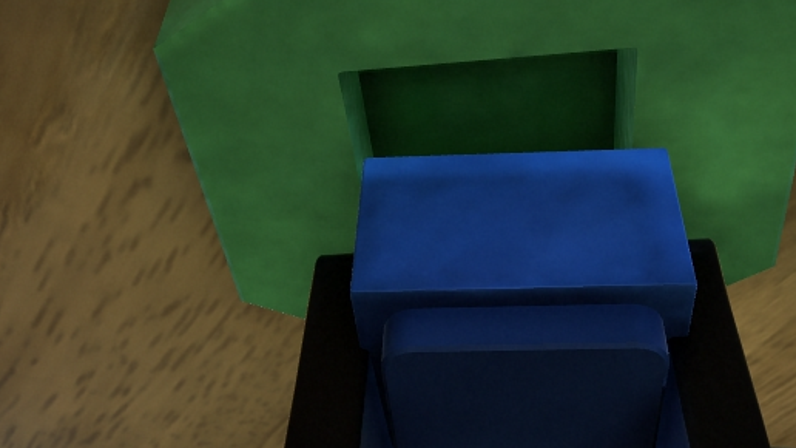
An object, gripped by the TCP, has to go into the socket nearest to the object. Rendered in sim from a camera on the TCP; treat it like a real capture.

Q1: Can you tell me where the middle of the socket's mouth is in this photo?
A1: (494, 171)

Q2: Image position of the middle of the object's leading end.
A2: (514, 254)

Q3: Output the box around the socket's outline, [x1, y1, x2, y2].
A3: [337, 47, 638, 271]

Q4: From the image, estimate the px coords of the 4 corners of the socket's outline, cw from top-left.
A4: (337, 72), (638, 47), (626, 255), (377, 271)

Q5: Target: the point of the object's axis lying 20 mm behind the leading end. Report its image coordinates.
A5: (521, 396)

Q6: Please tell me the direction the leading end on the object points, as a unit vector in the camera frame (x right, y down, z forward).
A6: [0.04, -0.71, 0.70]

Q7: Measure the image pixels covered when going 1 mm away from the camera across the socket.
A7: 6.1

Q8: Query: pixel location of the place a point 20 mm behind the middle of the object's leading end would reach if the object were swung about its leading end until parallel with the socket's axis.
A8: (526, 394)

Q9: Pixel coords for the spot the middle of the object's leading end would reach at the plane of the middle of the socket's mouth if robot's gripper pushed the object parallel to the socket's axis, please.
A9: (509, 192)

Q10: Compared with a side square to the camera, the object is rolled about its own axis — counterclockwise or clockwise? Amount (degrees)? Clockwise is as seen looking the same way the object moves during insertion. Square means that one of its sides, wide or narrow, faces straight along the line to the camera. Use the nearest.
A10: Clockwise, 1 degree

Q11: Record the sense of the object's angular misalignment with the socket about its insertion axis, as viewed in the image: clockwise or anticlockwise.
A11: clockwise

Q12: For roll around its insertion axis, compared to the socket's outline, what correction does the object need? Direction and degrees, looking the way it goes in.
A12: Counterclockwise 2°

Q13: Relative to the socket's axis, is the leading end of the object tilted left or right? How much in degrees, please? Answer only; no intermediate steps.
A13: Right, 2 degrees

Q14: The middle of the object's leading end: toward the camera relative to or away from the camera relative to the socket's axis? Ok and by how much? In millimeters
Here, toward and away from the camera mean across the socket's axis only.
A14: Away, 4 mm
